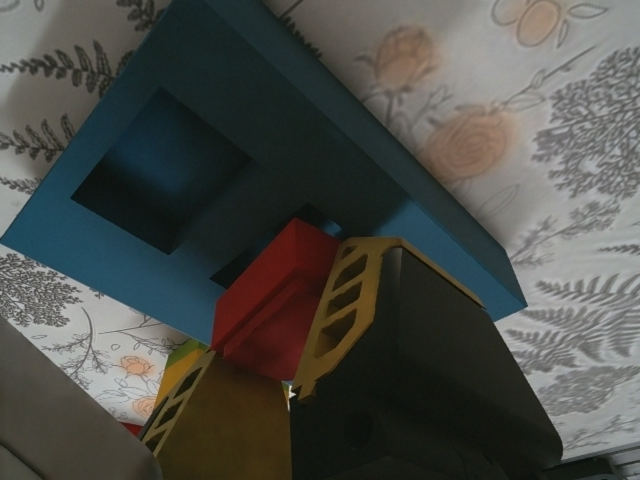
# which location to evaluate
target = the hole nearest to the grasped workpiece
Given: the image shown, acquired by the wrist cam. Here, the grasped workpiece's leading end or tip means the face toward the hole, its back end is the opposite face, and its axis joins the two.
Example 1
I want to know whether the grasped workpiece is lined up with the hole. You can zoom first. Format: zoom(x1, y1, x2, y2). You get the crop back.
zoom(150, 110, 450, 410)
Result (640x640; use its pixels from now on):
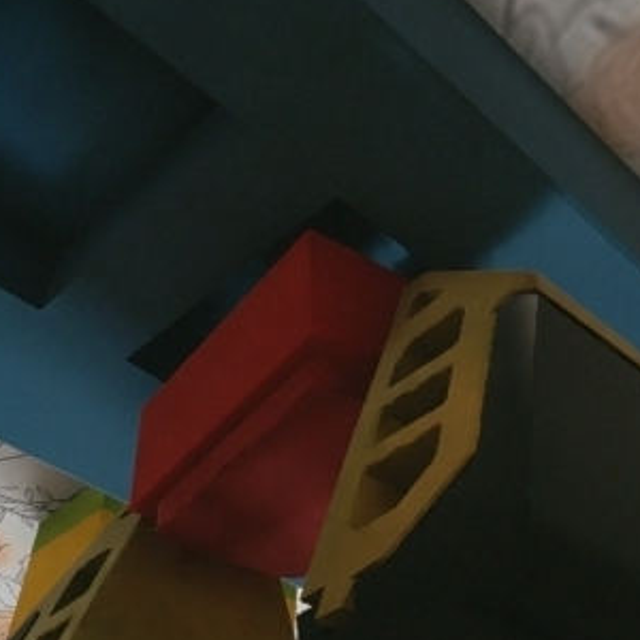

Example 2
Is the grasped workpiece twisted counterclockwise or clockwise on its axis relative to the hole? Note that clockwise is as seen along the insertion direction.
Counterclockwise

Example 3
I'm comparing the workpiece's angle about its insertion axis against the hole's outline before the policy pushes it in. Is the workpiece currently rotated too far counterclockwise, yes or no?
Yes.

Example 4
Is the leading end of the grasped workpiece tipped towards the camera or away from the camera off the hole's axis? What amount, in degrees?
0°

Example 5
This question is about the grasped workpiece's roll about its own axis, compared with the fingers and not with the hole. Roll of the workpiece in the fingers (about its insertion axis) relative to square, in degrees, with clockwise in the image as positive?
-8°

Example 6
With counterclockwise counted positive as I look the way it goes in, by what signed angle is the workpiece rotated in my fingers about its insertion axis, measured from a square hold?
8°

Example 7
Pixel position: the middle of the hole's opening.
[303, 339]

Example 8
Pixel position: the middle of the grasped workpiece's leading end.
[304, 363]

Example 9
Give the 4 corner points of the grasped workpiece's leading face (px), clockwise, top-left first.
[309, 227], [479, 314], [300, 468], [140, 409]

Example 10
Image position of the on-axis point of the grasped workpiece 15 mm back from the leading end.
[306, 442]

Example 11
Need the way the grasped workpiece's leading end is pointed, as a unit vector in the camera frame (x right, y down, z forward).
[-0.07, -0.70, 0.71]

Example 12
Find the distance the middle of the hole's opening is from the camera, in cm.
15.5 cm

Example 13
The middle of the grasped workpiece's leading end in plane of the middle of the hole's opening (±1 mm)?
No

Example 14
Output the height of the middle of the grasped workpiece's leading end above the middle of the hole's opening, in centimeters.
0.54

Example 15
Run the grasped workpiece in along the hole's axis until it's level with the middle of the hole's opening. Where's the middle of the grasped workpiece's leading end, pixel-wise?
[305, 338]

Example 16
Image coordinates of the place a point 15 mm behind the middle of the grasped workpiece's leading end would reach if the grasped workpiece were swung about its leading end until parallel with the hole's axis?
[298, 441]

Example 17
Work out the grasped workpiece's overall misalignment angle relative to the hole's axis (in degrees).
4
